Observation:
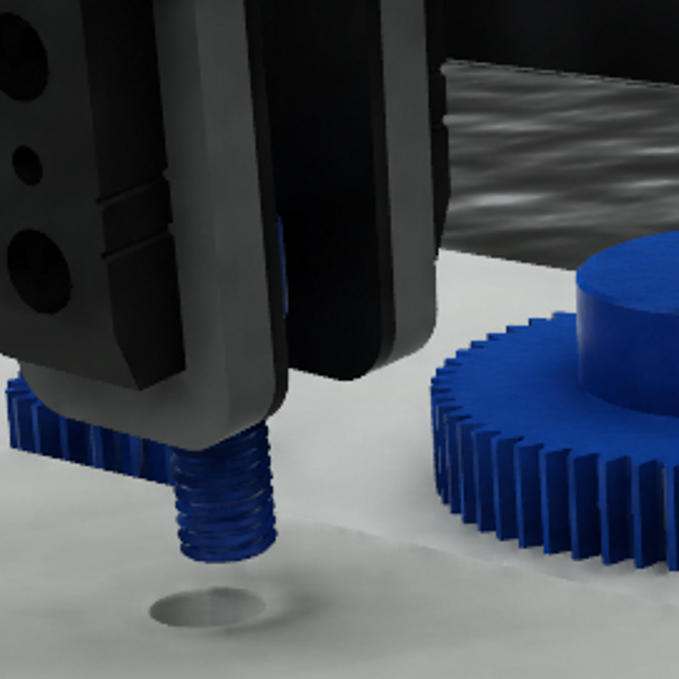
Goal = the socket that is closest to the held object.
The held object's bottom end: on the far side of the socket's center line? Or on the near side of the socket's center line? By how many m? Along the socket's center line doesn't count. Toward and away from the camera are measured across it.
Far side, 0.0021 m

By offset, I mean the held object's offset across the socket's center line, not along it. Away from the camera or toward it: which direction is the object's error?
Away from the camera.

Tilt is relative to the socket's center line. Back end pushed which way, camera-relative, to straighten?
Away from the camera.

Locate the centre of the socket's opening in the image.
(208, 605)

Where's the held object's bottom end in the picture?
(228, 542)

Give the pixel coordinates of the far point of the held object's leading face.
(226, 522)

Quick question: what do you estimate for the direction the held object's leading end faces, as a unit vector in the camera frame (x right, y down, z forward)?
[0.06, 0.91, 0.40]

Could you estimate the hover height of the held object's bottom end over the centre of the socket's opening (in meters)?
0.0043 m

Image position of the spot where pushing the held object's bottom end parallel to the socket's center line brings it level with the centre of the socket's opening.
(232, 594)
